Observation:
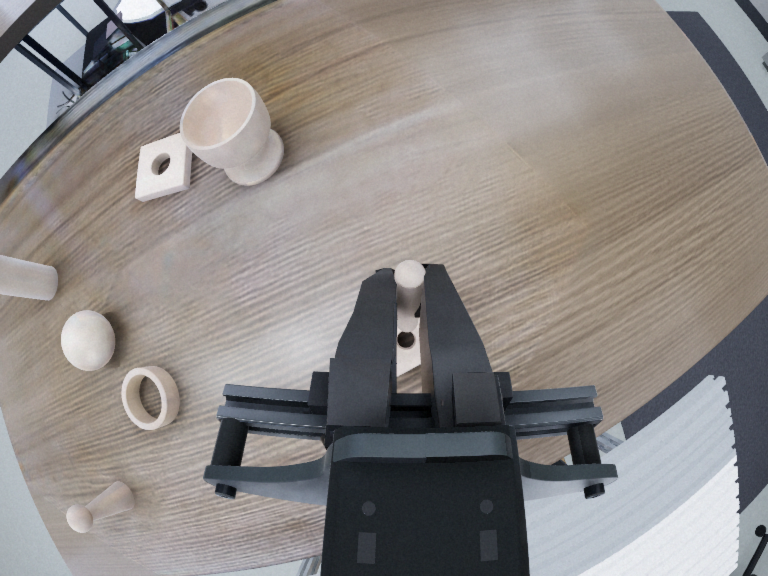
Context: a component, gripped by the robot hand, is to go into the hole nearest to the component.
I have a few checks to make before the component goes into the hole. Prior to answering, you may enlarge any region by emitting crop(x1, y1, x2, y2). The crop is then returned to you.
crop(350, 280, 450, 380)
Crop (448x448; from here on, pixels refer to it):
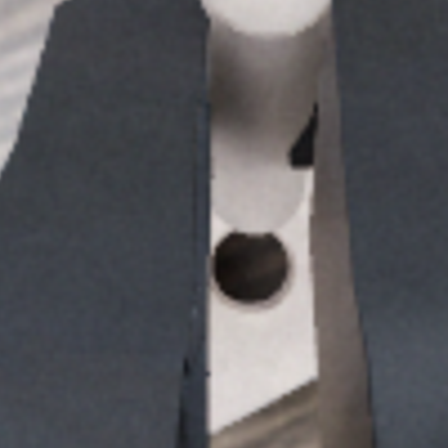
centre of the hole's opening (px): (251,269)
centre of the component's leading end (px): (255,188)
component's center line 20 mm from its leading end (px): (258,116)
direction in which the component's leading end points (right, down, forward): [0.05, 0.37, 0.93]
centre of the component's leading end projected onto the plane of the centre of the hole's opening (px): (252,193)
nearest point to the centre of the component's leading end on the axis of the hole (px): (254,282)
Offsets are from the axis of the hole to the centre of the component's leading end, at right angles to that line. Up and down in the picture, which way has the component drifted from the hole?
Up
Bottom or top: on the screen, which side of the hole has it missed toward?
top
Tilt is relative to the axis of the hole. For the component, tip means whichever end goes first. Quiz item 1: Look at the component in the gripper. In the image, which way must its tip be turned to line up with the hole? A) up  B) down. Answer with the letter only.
A
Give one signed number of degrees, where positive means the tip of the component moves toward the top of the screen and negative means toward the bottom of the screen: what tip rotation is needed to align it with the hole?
16
